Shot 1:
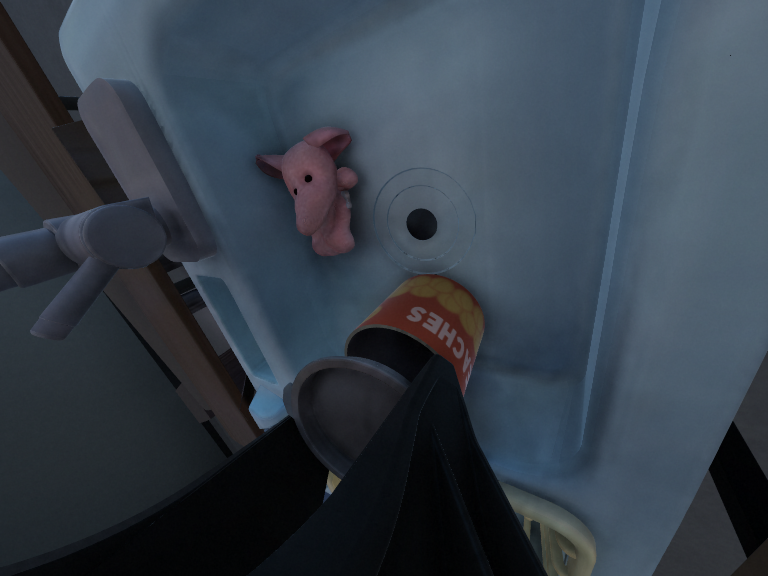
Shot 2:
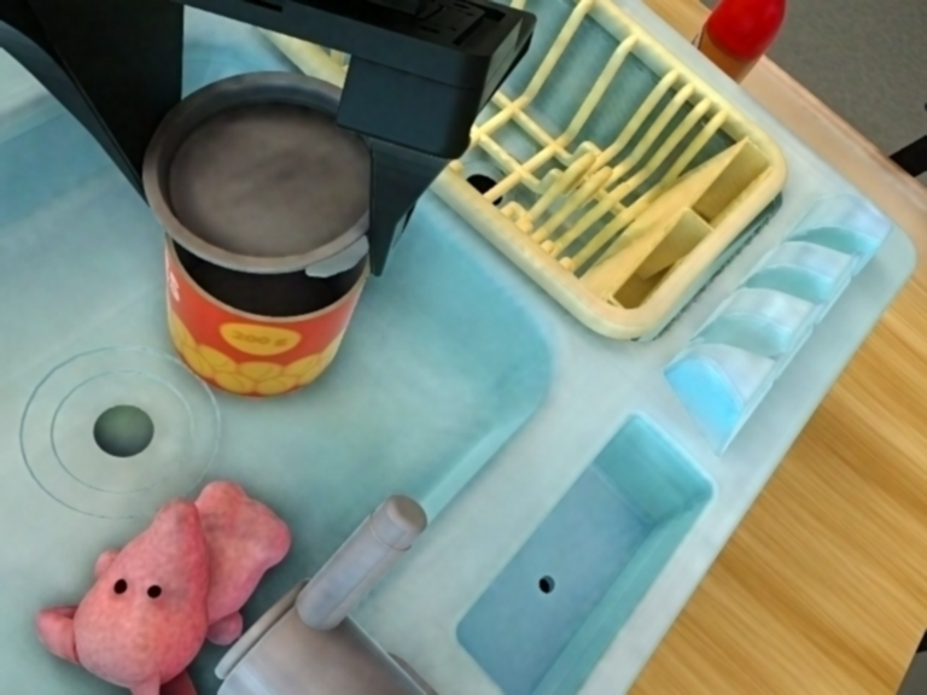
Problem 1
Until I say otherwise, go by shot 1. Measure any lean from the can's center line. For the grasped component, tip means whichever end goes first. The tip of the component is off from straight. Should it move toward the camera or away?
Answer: toward
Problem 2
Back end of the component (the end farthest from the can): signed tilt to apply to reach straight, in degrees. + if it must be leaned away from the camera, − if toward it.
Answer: 12°
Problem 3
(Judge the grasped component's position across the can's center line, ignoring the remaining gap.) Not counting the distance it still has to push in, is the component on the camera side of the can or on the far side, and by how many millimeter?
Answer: On the camera side, 3.0 mm.
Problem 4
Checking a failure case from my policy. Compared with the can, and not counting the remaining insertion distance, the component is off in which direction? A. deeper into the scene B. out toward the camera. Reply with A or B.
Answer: B
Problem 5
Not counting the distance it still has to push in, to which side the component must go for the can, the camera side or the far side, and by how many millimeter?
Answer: To the far side, 3.0 mm.
